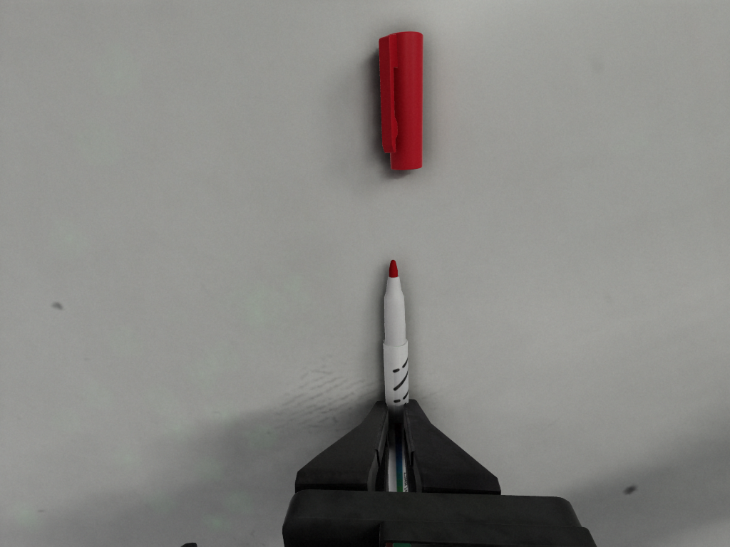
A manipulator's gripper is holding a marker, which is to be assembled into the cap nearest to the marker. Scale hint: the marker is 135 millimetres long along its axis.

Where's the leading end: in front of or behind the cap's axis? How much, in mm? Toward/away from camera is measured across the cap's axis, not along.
Unclear from this view: somewhere between 2.0 mm in front and 11.0 mm behind. A closer look or another angle would help.
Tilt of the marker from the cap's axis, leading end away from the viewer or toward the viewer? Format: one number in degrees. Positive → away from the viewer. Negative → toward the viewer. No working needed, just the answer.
2
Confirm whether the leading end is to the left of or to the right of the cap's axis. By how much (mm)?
left, 6.0 mm
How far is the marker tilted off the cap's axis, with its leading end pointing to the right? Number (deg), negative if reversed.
1
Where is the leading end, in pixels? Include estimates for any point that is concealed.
(393, 259)
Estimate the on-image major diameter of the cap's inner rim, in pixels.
27 px
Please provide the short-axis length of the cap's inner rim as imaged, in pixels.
3 px
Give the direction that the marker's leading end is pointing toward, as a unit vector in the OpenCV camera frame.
[-0.05, -0.95, -0.32]
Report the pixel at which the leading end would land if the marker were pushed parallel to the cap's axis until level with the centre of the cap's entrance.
(389, 168)
